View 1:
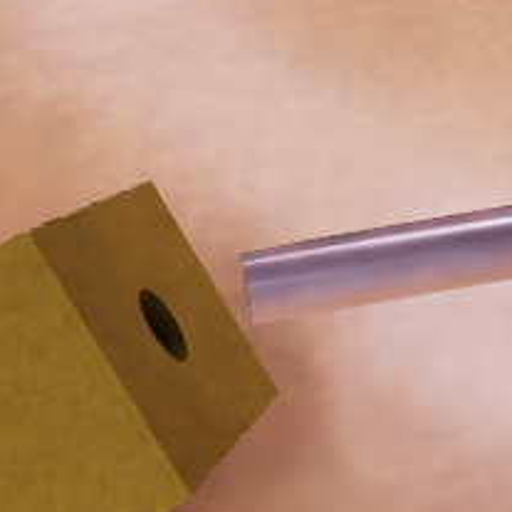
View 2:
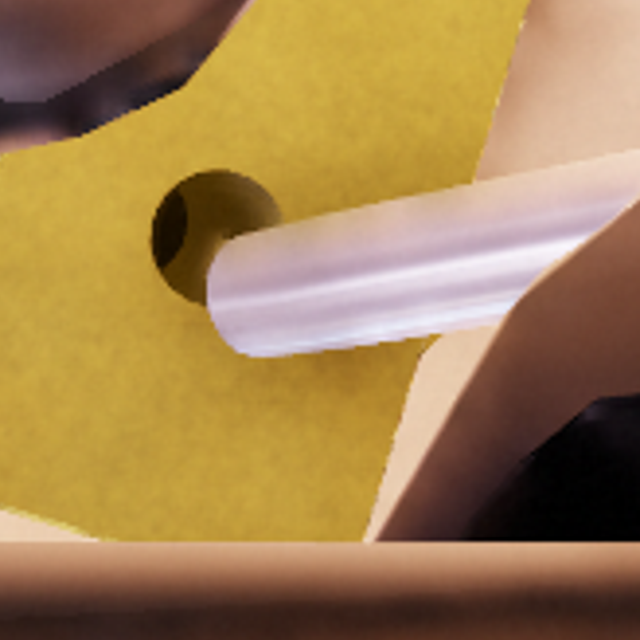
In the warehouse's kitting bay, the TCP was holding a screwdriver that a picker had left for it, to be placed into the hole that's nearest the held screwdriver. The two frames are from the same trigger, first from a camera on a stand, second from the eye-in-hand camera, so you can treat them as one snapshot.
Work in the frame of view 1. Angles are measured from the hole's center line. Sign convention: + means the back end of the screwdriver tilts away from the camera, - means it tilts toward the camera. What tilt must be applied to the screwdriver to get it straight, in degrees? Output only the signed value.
-18
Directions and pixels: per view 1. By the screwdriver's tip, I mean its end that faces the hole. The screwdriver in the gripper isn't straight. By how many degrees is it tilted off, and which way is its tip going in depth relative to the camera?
18°, tip toward the camera
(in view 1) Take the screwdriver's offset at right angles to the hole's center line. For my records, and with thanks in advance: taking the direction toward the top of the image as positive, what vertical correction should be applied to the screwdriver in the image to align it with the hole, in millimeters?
+1.0 mm
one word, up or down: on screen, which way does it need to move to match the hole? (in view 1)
up
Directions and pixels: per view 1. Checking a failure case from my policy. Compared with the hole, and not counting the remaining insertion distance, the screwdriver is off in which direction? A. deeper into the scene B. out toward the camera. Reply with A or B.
B
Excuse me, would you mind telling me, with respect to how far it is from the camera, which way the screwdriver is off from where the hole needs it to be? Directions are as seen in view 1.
Too near the camera
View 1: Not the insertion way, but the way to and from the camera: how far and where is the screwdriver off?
2.8 mm too close to the camera
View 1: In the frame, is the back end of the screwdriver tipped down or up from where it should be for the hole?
down
